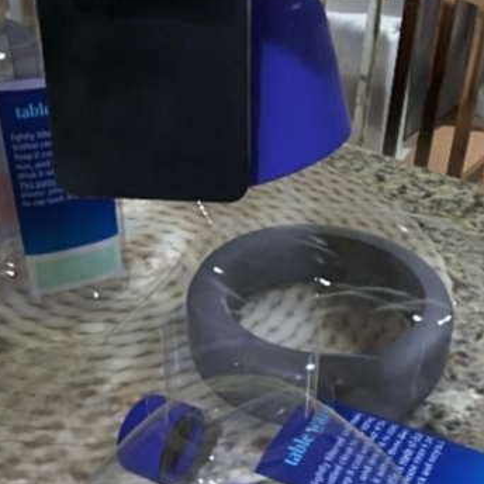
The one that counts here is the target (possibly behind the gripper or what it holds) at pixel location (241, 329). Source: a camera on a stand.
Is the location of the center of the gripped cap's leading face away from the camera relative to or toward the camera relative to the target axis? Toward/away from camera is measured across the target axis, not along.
Toward
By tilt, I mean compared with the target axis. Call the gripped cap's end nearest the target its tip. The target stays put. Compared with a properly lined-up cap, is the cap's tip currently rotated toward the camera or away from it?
The tip is rotated 7.7° toward the camera.
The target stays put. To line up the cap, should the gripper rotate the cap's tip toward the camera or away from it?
Rotate the tip 7.7° away from the camera.
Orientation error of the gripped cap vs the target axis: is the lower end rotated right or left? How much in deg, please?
Right, 15.3°
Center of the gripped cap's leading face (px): (242, 152)
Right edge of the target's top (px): (320, 329)
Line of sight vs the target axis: 53.6°
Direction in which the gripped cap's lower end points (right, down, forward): [0.18, 0.84, 0.51]
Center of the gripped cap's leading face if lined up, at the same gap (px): (241, 148)
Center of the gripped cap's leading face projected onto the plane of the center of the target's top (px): (242, 335)
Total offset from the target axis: 1.5 mm
